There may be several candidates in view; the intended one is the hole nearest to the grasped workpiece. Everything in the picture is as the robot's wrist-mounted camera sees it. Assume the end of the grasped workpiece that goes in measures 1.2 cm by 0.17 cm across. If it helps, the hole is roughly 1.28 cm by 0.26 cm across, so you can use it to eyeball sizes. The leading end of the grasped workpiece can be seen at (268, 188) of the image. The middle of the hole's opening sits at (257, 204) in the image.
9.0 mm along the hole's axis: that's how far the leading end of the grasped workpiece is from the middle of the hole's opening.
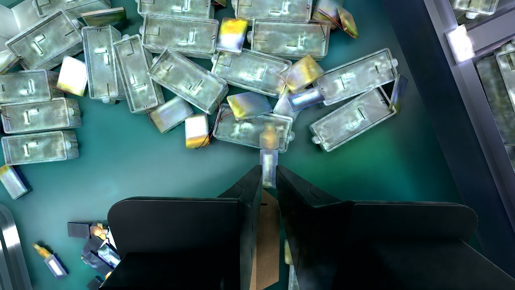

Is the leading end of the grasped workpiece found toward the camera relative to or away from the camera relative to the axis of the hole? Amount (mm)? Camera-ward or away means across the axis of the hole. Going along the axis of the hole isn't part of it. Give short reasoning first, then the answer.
Leading end at (268, 188), hole at (257, 204)
Gap along the axis ≈ 9.0 mm
Pushed straight in, it lands at (267, 201)
Its miss has a component of 3.4 px away from the camera
Scale that way ≈ 0.63 px/mm
Offset = 3.4 / 0.63 = 5.4 mm
So: Away, 5.4 mm
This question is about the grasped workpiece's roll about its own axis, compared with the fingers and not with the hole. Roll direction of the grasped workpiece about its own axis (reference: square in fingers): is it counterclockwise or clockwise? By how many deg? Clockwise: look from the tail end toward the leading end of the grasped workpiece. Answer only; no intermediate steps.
Clockwise, 7°
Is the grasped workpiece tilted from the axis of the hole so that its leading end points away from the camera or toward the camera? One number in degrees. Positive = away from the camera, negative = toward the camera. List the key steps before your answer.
If it were straight, the grasped workpiece would be seen about 72° from end-on
It's seen about 74° from end-on
Its tail end leans 74 - 72 = 2° away from the camera, so its leading end points toward the camera
So: -2
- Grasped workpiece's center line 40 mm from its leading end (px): (269, 128)
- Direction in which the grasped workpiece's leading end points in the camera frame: [-0.02, 1.00, 0.02]
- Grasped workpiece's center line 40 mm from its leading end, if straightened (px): (269, 128)
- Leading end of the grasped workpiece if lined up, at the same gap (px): (257, 190)
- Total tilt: 2°
